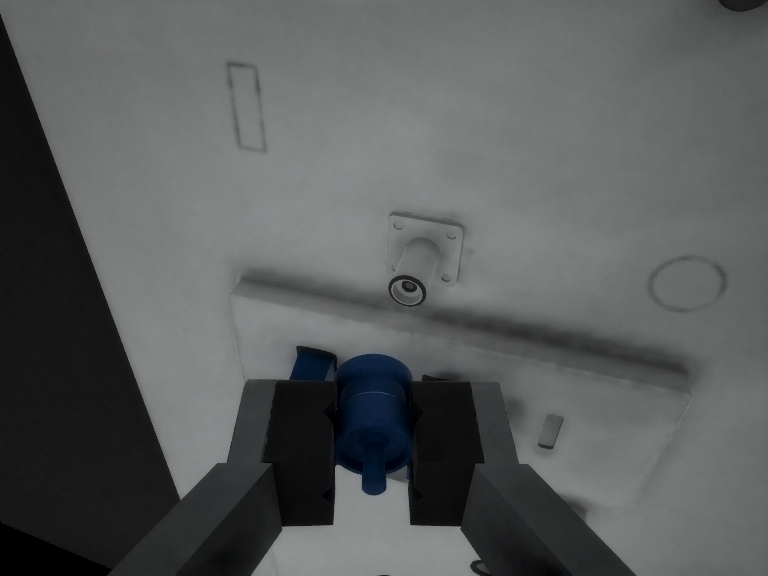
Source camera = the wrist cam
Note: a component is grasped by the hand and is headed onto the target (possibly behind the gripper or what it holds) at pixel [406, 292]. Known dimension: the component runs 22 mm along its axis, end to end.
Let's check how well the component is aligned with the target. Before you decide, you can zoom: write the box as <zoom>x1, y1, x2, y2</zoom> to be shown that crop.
<zoom>210, 200, 530, 520</zoom>
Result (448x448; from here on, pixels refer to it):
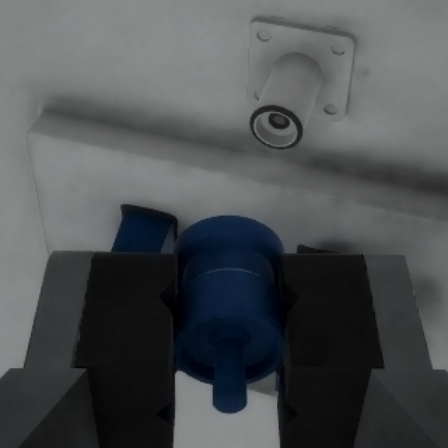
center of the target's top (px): (275, 129)
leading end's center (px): (228, 255)
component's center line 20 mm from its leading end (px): (228, 386)
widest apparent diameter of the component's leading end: 114 px
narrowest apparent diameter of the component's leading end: 83 px
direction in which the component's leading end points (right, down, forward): [-0.02, -0.57, 0.82]
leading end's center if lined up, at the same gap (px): (225, 254)
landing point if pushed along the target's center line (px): (277, 130)

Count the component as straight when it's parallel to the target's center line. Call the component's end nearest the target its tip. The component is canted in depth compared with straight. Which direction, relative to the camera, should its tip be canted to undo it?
Toward the camera

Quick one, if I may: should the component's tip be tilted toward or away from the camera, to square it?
Toward
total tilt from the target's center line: 18°
